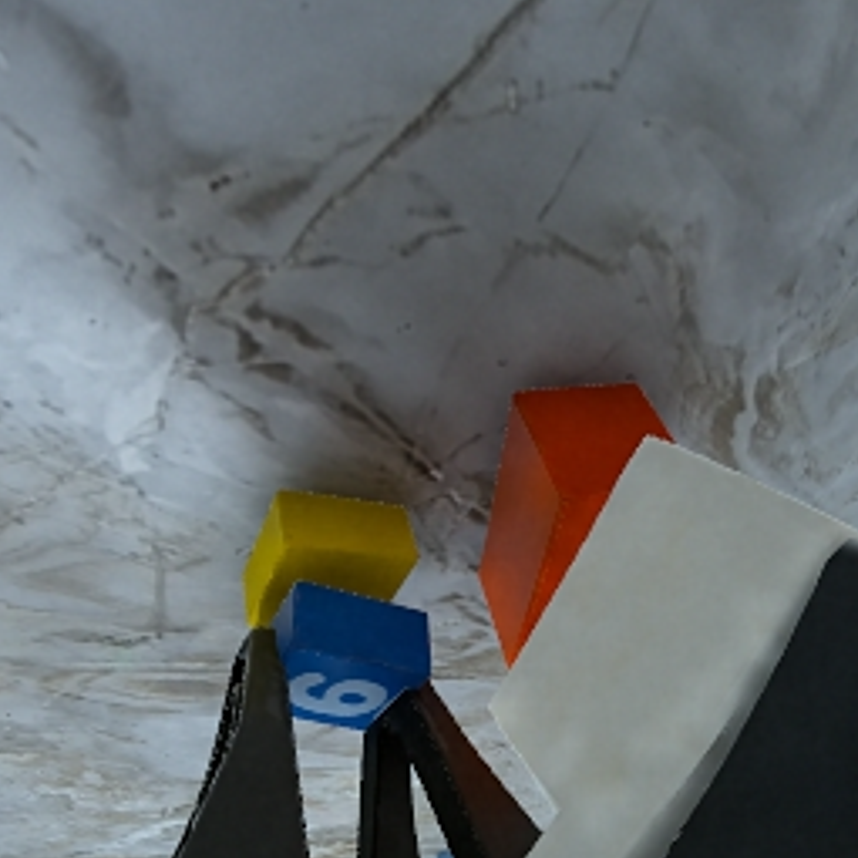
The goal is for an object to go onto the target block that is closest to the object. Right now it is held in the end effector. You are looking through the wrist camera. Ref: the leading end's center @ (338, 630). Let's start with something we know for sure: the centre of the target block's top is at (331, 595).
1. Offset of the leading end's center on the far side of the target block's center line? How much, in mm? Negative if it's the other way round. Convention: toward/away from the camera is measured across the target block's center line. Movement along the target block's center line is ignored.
3.2

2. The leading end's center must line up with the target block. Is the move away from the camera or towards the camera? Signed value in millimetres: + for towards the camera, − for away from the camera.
3.2

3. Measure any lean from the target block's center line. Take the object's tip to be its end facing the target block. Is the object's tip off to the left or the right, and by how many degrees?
The right, 10°

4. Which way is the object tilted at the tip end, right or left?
Right

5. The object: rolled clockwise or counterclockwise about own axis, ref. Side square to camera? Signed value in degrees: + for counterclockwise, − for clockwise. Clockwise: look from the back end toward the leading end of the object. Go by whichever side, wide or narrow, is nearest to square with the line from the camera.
-22

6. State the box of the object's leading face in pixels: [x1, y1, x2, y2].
[252, 575, 430, 674]

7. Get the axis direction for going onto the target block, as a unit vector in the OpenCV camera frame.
[-0.13, -0.79, 0.60]

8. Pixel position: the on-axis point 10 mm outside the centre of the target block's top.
(338, 636)

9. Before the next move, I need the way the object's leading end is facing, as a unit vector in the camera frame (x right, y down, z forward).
[0.04, -0.80, 0.60]

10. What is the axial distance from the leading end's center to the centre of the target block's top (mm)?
6.4 mm

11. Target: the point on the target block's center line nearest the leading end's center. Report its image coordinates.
(336, 621)

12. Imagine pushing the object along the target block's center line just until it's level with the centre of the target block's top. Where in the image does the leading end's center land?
(333, 604)

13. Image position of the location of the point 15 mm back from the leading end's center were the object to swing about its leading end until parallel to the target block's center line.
(349, 694)
